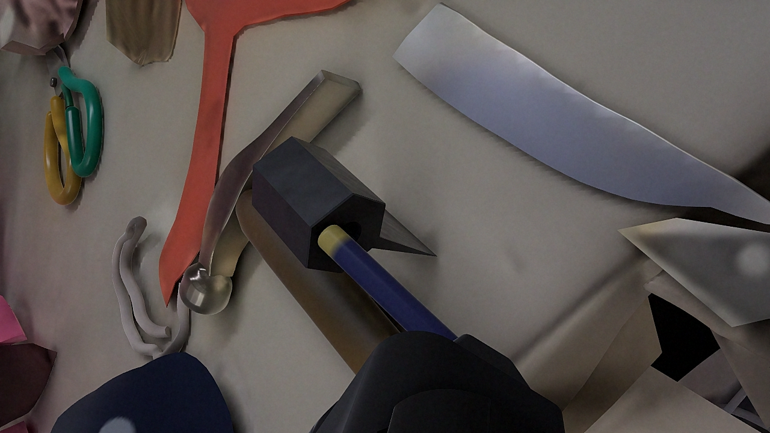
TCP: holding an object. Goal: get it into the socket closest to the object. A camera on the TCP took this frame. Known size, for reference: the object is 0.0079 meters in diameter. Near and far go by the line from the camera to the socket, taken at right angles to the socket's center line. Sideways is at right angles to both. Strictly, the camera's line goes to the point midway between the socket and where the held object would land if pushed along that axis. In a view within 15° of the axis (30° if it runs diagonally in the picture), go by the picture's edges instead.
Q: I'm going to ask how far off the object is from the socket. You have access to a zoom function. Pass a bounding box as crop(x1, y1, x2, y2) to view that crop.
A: crop(250, 150, 420, 320)
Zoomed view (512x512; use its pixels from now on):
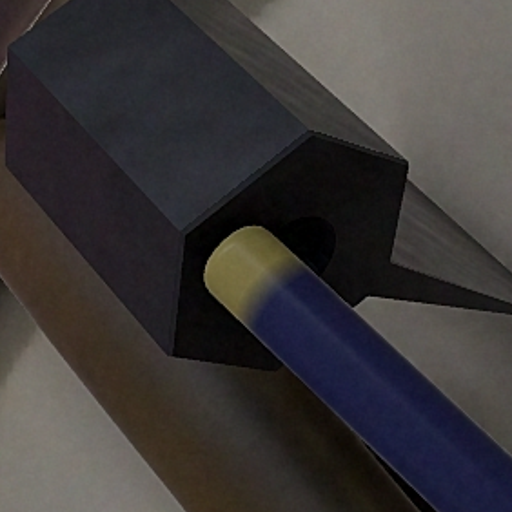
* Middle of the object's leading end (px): (230, 252)
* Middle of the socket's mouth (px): (292, 259)
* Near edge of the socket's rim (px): (270, 235)
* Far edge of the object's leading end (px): (242, 265)
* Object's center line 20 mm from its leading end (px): (377, 392)
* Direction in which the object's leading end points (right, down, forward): [-0.70, -0.62, 0.37]
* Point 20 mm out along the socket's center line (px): (413, 382)
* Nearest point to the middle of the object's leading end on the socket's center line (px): (302, 269)
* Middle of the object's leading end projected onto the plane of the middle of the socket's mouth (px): (221, 242)
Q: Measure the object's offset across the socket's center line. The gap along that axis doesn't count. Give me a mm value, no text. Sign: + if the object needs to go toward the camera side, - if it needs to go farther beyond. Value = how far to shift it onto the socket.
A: -9.7
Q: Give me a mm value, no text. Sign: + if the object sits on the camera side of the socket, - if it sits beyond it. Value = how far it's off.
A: 9.7
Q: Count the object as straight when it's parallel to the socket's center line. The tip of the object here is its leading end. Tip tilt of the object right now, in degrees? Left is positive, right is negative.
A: +2.7°
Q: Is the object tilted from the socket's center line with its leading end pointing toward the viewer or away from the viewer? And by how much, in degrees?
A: 14.2 deg toward
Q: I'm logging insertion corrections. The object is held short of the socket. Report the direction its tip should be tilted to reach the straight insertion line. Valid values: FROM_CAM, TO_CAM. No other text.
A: FROM_CAM
